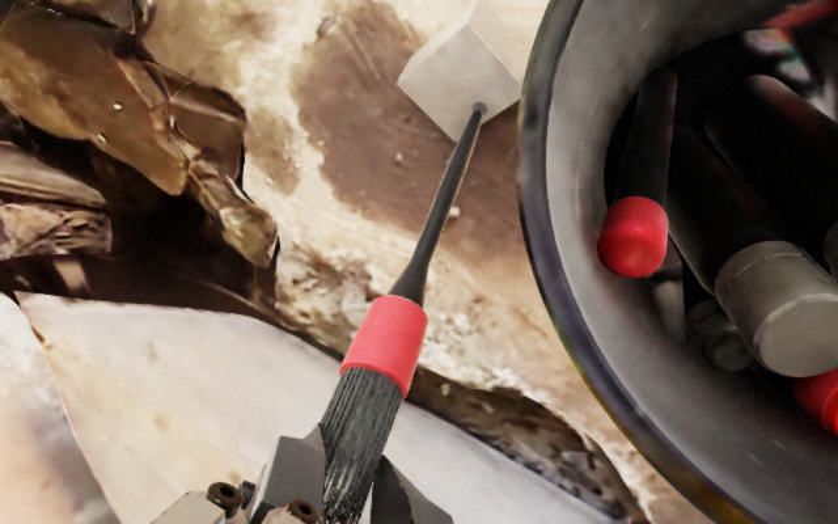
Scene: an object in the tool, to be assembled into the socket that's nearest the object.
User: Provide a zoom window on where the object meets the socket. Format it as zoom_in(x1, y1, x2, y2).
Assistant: zoom_in(380, 80, 520, 220)
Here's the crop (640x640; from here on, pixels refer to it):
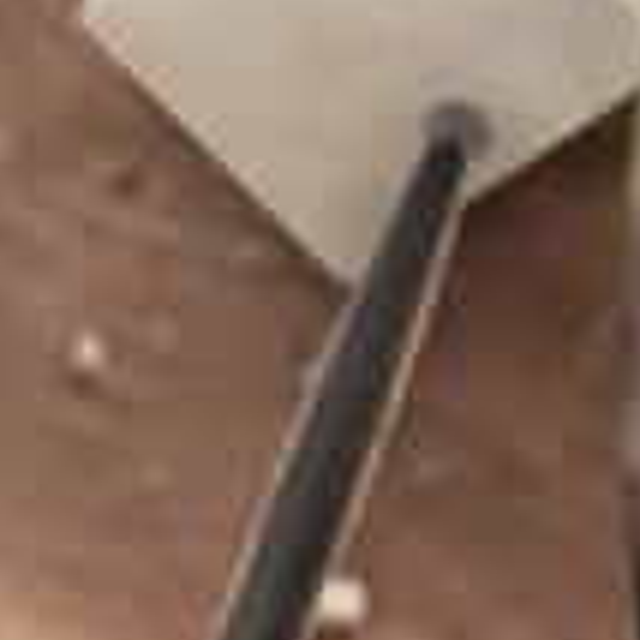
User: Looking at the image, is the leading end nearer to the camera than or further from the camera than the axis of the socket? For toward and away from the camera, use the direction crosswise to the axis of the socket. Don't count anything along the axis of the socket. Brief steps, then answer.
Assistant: Leading end at (450, 147), socket at (455, 133)
Gap along the axis ≈ 0.2 mm
Pushed straight in, it lands at (450, 146)
Its miss has a component of 14.1 px further from the camera
Scale that way ≈ 8.09 px/mm
Offset = 14.1 / 8.09 = 1.7 mm
Answer: further
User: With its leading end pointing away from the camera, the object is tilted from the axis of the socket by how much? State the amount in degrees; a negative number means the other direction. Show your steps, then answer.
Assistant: If it were straight, the object would be seen about 37° from end-on
It's seen about 35° from end-on
Its back end leans 37 - 35 = 2° nearer to the camera, so its leading end points further from the camera
Answer: 2
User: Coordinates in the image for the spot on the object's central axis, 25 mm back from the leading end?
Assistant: (395, 288)
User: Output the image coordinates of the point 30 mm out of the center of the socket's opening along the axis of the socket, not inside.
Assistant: (386, 313)
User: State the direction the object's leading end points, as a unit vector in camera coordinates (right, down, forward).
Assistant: [0.28, -0.72, 0.63]
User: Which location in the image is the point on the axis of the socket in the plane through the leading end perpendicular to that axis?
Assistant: (455, 134)
